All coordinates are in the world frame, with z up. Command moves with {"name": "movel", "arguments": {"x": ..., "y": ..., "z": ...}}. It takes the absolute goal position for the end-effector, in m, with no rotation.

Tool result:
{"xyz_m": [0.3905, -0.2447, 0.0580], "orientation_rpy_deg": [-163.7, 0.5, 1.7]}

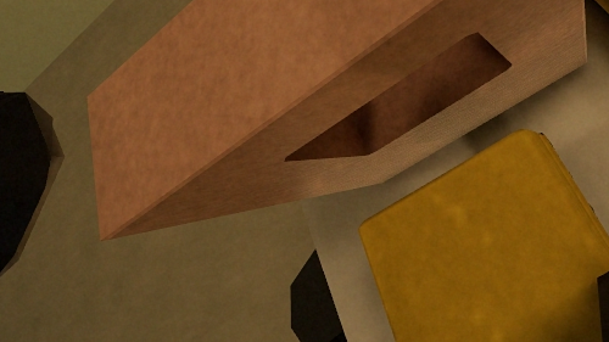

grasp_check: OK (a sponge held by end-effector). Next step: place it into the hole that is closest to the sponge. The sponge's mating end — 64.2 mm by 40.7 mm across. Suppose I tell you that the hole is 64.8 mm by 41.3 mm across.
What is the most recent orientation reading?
[-163.7, 0.5, 1.7]

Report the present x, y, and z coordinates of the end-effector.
[0.3905, -0.2447, 0.0580]
